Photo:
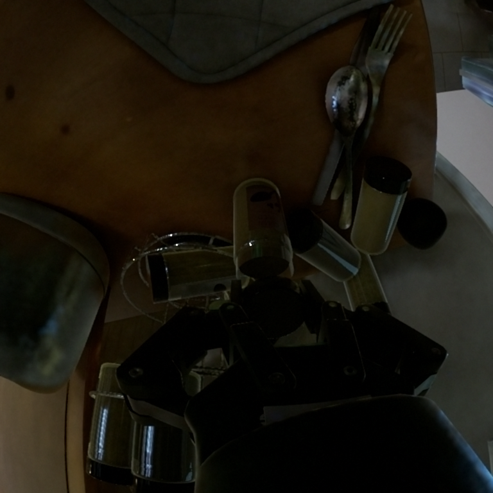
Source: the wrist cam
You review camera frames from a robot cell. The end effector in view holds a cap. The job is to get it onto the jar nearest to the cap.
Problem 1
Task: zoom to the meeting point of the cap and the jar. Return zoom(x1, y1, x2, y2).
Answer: zoom(210, 240, 350, 380)
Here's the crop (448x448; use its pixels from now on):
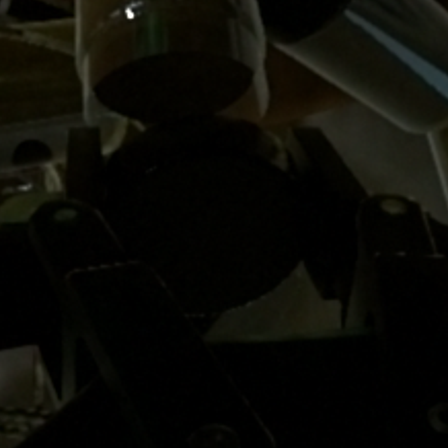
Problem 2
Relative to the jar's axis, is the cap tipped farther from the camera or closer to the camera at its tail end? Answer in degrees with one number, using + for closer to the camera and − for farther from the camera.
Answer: 22
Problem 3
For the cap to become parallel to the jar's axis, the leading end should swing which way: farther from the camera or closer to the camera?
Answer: Closer
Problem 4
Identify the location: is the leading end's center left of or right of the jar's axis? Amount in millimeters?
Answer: Right, 2.4 mm
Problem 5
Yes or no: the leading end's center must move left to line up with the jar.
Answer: Yes
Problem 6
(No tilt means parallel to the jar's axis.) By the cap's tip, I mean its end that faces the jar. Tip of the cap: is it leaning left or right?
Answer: Left.
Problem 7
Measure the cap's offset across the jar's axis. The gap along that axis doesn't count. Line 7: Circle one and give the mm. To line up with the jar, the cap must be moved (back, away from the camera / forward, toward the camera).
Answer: Forward, toward the camera, 8.5 mm
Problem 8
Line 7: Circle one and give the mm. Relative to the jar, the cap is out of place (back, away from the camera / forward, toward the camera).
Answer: Back, away from the camera, 8.5 mm
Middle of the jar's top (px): x=173, y=76
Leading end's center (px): x=197, y=200
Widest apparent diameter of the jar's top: 168 px
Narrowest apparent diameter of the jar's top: 102 px
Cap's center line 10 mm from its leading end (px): x=203, y=231
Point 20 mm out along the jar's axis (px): x=181, y=153
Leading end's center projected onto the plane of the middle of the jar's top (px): x=186, y=97
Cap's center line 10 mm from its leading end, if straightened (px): x=202, y=242
